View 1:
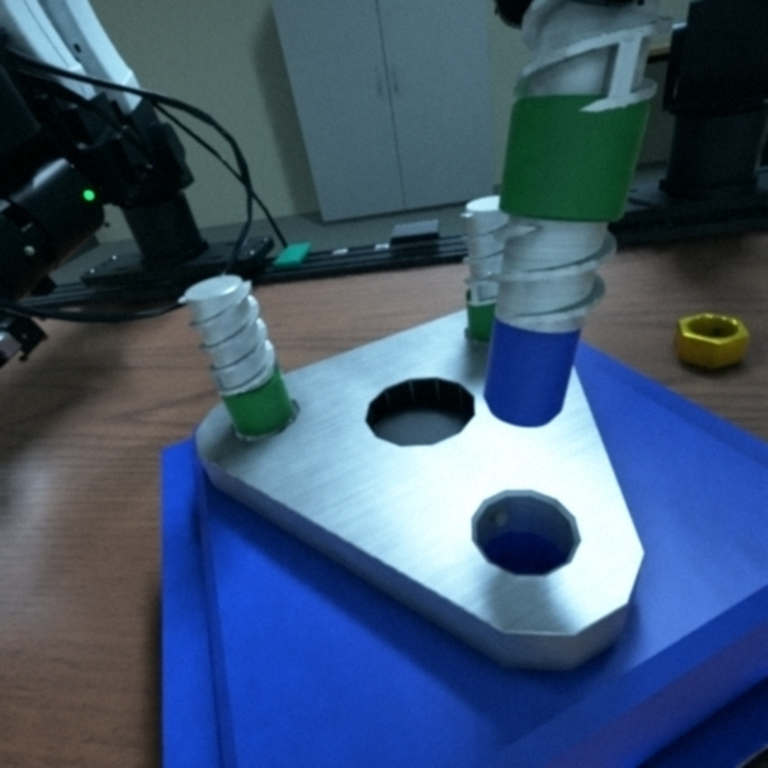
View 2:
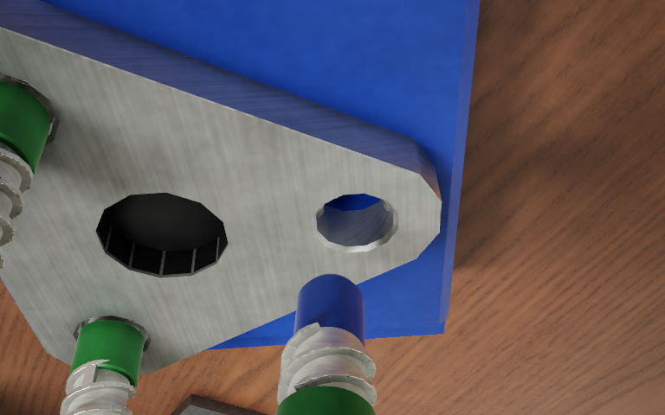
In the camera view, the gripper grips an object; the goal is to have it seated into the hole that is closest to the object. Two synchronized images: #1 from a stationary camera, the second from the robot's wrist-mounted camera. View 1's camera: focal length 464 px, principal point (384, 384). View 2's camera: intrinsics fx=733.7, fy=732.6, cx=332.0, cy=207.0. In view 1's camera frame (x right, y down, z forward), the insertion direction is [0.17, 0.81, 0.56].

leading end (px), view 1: (519, 412)
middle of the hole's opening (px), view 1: (523, 528)
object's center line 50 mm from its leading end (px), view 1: (572, 138)
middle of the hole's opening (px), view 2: (355, 224)
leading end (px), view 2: (330, 294)
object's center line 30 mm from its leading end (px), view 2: (327, 387)
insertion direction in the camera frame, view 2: [-0.04, -0.72, 0.69]
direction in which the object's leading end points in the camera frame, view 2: [0.02, -0.54, 0.84]
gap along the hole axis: 26.2 mm
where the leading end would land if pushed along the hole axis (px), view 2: (326, 214)
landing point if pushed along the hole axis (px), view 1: (520, 498)
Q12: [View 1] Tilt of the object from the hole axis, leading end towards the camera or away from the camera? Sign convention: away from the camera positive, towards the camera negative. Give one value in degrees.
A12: -11
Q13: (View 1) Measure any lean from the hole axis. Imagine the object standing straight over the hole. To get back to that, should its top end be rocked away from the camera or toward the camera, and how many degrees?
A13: Toward the camera, 11 degrees.
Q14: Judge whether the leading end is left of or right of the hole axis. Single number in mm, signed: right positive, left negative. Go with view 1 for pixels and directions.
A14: -0.8
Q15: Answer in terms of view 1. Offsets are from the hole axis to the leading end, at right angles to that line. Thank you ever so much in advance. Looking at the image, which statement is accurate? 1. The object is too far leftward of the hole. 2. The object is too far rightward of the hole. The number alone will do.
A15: 1
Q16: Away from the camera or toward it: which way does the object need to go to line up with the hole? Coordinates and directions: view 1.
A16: toward
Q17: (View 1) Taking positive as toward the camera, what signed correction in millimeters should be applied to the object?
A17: +8.7 mm
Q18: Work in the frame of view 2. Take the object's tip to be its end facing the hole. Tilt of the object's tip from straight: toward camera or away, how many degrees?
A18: Away, 14°
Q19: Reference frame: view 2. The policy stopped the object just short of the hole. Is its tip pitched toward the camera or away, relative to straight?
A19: Its tip is pitched away from the camera.
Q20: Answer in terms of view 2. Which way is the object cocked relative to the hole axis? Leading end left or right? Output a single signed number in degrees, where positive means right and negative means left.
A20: 3
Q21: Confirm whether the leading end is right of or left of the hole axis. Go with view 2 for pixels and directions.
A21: left
